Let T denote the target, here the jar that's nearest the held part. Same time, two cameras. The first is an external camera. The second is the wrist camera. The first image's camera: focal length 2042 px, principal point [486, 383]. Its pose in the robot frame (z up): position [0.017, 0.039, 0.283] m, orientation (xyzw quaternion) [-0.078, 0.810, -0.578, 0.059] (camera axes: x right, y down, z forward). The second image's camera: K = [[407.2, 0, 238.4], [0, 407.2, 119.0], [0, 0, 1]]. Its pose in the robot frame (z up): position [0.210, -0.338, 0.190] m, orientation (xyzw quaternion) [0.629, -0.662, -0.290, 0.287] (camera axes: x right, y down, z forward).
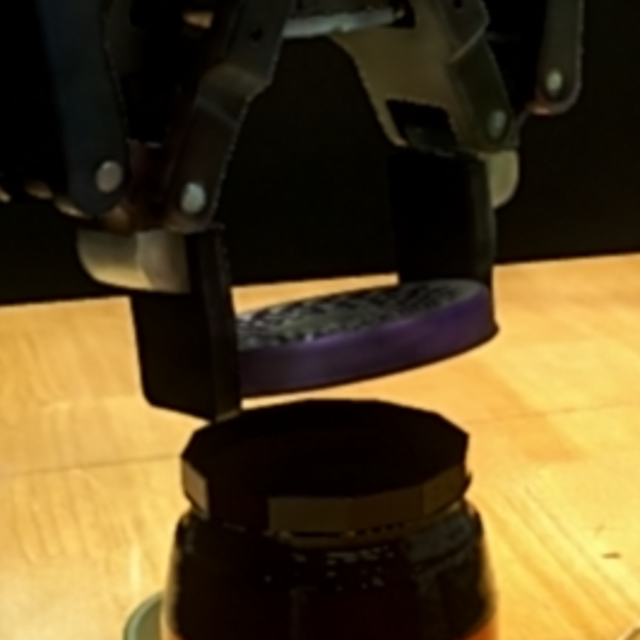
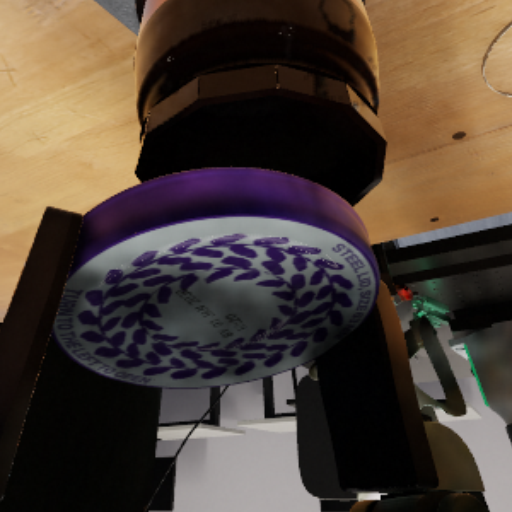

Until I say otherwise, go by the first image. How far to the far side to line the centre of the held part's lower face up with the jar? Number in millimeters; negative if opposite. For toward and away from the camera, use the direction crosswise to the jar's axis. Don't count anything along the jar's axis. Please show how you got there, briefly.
The first image: leading end at [333, 360], jar at [326, 444]
The second image: leading end at [216, 278], jar at [260, 177]
Let g be the gap along the axis, d the offset away from the first image's camera, and s the offset to the right in the first image
s ≈ 2.0 mm
In the first image it looks 16.7 mm out along the axis: 0.94 g + 0.35 d = 16.7
In the second image it looks -10.7 mm across the axis (right is positive): 0.97 d + 0.25 s = -10.7
Solving: g = 22.1 mm, d = -11.5 mm
Answer: 11.5
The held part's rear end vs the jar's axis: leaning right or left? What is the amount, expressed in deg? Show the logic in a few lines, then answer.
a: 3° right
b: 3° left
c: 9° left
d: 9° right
Leading end at [333, 360]
10 mm back along its center line: [324, 310]
If it were straight, that would be at [332, 311]
The difference has a component of 7.7 px left
At about 5.12 px/mm, that's 7.7 / 5.12 = 1.5 mm
Its rear end leans asin(1.5 / 10) = 9° that way, so its leading end points right
Answer: c
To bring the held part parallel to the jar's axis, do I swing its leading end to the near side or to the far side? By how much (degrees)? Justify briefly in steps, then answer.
If it were straight, the held part would be seen about 72° from end-on
It's seen about 81° from end-on
Its rear end leans 81 - 72 = 9° to the far side, so its leading end points to the near side
Answer: far side, 9°
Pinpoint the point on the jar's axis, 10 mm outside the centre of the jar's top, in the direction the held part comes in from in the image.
[325, 398]
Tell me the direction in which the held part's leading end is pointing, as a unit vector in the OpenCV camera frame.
[0.17, 0.97, 0.18]
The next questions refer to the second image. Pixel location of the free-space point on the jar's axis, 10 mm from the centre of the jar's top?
[263, 214]
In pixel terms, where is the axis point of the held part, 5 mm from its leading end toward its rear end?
[218, 300]
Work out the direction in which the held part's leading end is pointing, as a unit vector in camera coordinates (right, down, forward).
[-0.12, -0.60, 0.79]
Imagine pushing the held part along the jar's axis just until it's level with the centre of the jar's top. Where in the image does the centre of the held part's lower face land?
[218, 190]
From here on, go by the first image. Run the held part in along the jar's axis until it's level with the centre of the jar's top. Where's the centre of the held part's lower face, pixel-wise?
[337, 464]
